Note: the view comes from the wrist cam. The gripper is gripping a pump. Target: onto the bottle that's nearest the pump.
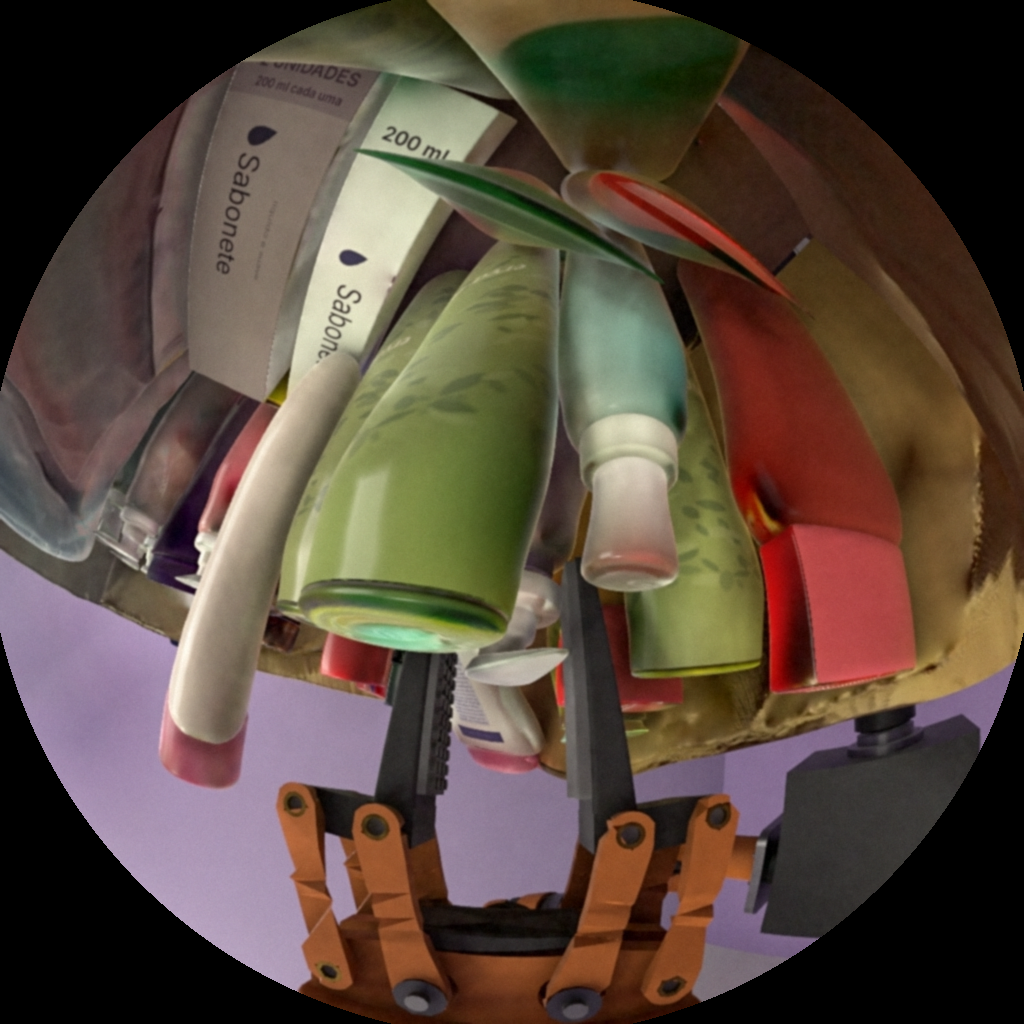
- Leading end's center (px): (513, 591)
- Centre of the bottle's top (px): (514, 578)
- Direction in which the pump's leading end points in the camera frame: [0.09, -0.77, 0.64]
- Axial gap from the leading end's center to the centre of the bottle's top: 7 mm
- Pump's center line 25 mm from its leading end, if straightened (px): (505, 671)
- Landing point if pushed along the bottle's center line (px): (515, 571)
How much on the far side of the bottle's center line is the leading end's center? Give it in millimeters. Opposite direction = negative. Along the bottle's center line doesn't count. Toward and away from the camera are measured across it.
-6
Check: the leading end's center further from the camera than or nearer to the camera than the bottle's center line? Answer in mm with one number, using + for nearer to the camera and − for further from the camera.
+6
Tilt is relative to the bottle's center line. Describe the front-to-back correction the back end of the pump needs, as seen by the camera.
Leaning away from the camera
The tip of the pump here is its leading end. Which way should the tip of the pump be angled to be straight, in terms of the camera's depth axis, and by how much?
Toward the camera, 8°
